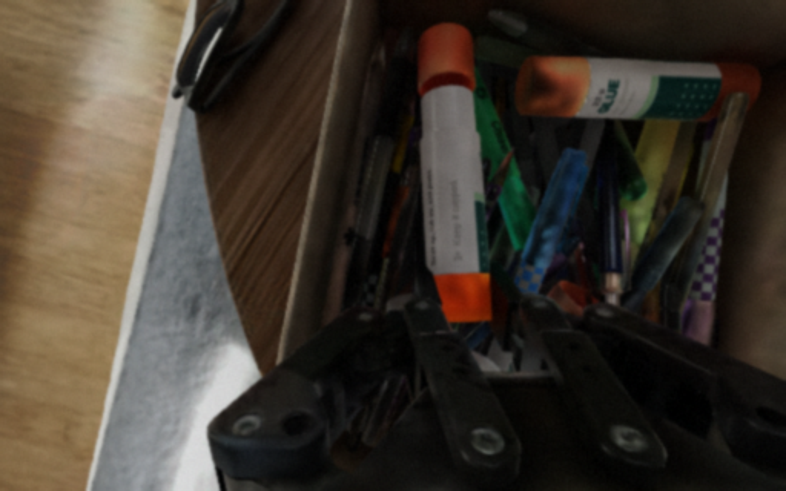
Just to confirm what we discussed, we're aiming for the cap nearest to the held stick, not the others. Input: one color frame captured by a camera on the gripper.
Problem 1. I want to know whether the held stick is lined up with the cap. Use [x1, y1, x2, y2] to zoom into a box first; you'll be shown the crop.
[380, 0, 690, 310]
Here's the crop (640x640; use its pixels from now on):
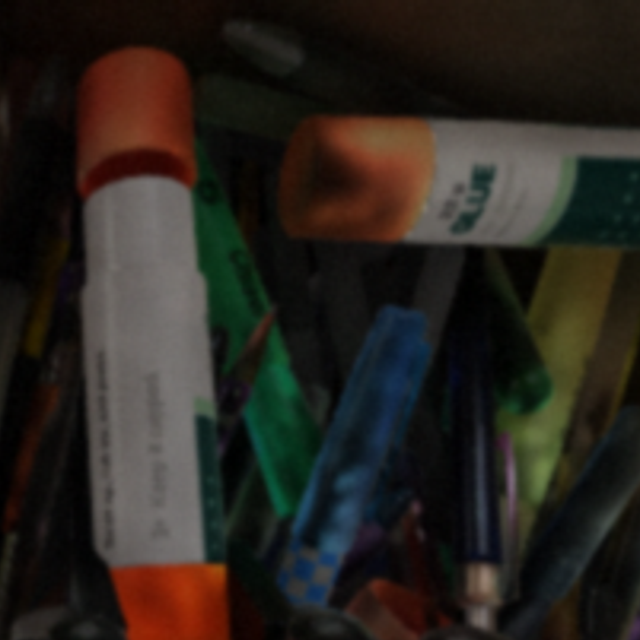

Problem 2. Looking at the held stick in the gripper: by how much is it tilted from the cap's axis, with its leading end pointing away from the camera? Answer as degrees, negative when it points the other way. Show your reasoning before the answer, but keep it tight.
Leading end at [137, 206]
50 mm back along its center line: [151, 427]
If it were straight, that would be at [146, 423]
The difference has a component of 5.4 px farther from the camera
At about 1.48 px/mm, that's 5.4 / 1.48 = 3.6 mm
Its tail end leans asin(3.6 / 50) = 4° that way, so its leading end points closer to the camera
Answer: -4

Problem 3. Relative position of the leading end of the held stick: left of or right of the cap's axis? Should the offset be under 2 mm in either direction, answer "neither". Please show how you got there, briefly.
Leading end at [137, 206], cap at [136, 184]
Gap along the axis ≈ 7.5 mm
Pushed straight in, it lands at [135, 175]
Its miss has a component of 0.2 px left
Scale that way ≈ 4.56 px/mm
Offset = 0.2 / 4.56 = 0.0 mm
Answer: neither

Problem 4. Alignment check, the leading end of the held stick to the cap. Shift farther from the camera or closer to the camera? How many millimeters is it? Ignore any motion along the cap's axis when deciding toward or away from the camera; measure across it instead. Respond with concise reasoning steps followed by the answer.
Leading end at [137, 206], cap at [136, 184]
Gap along the axis ≈ 7.5 mm
Pushed straight in, it lands at [135, 175]
Its miss has a component of 8.4 px closer to the camera
Scale that way ≈ 2.73 px/mm
Offset = 8.4 / 2.73 = 3.1 mm
Answer: 3.1 mm farther

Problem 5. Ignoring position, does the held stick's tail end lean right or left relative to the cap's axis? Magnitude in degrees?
1° right
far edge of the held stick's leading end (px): [138, 231]
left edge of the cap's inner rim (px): [82, 189]
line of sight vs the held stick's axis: 61°
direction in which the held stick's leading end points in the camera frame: [-0.04, -0.99, 0.14]
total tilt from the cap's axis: 4°
